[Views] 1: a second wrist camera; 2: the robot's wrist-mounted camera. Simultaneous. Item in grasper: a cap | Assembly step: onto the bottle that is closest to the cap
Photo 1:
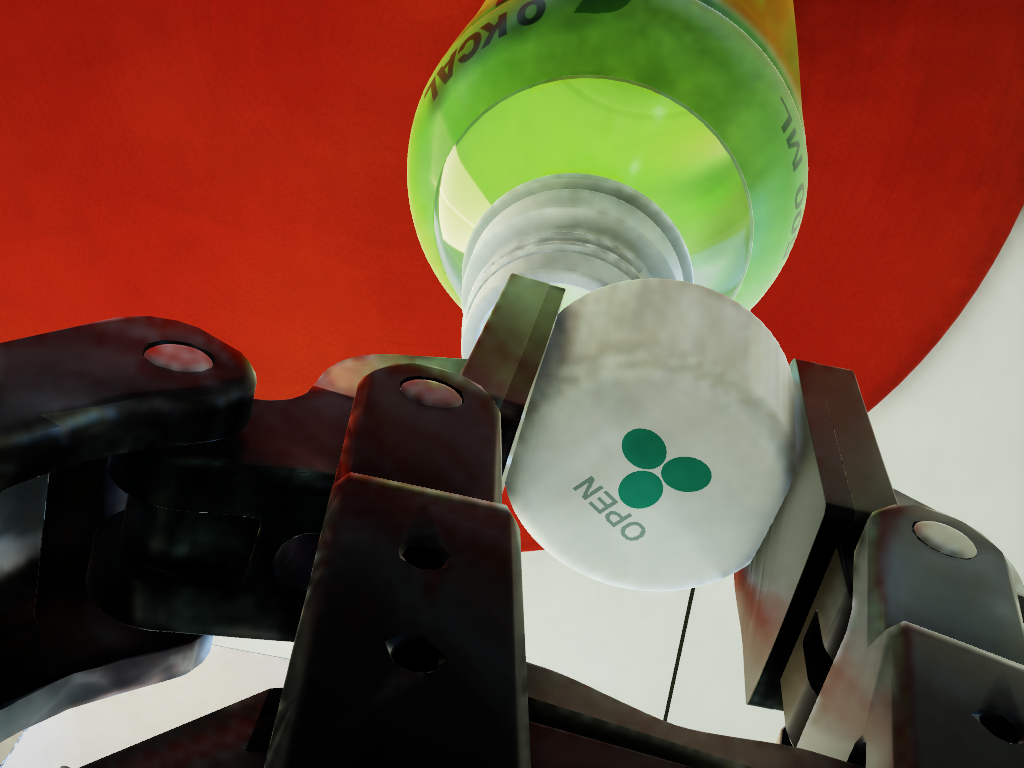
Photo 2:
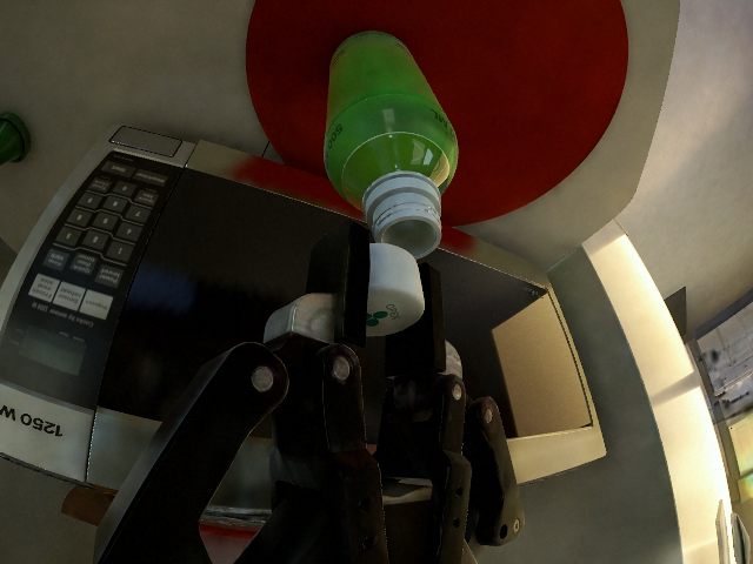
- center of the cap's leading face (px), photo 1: [657, 392]
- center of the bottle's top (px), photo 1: [556, 358]
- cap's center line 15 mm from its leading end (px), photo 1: [647, 471]
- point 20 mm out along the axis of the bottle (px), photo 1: [533, 447]
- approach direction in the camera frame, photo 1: [0.16, -0.52, 0.84]
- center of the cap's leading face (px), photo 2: [373, 271]
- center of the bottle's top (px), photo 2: [408, 240]
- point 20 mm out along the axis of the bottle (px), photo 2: [417, 283]
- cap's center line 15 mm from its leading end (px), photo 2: [377, 309]
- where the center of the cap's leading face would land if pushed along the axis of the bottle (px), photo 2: [370, 239]
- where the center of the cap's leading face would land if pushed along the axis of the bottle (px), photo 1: [665, 328]
